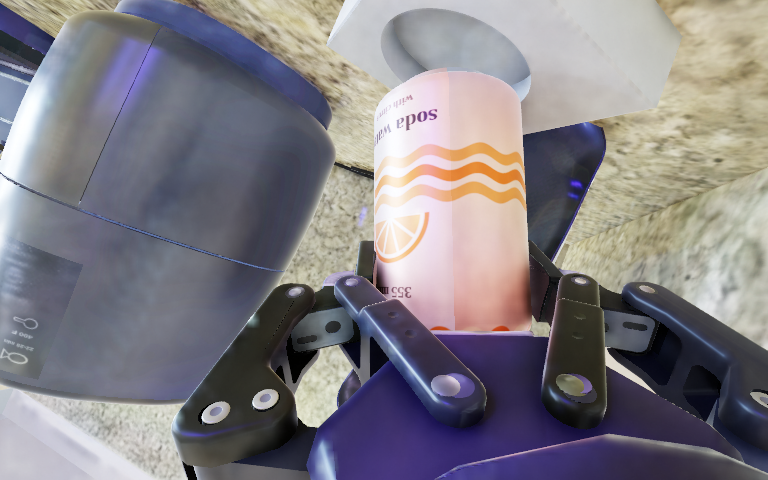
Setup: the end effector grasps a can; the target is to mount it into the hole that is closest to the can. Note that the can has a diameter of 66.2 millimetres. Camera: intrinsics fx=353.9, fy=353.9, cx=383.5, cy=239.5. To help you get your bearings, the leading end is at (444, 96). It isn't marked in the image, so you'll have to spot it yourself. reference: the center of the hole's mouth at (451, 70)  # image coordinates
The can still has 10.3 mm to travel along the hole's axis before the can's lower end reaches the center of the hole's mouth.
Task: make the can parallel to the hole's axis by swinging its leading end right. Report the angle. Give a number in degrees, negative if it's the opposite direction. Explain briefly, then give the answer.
Leading end at (444, 96)
50 mm back along its center line: (447, 199)
If it were straight, that would be at (405, 193)
The difference has a component of 40.7 px right
At about 2.18 px/mm, that's 40.7 / 2.18 = 18.7 mm
Its tail end leans asin(18.7 / 50) = 22° that way, so its leading end points left
Answer: 22
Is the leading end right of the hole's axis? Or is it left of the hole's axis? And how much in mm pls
1.5 mm right
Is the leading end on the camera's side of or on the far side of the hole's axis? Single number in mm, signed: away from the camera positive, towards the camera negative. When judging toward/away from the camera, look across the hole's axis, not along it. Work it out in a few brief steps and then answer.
Leading end at (444, 96), hole at (451, 70)
Gap along the axis ≈ 10.3 mm
Pushed straight in, it lands at (452, 76)
Its miss has a component of 6.1 px away from the camera
Scale that way ≈ 1.22 px/mm
Offset = 6.1 / 1.22 = 5.0 mm
Answer: 5.0
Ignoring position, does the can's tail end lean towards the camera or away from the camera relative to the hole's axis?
Towards
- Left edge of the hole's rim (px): (380, 41)
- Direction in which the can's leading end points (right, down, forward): [0.00, -0.99, 0.13]
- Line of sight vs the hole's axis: 59°
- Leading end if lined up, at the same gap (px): (443, 90)
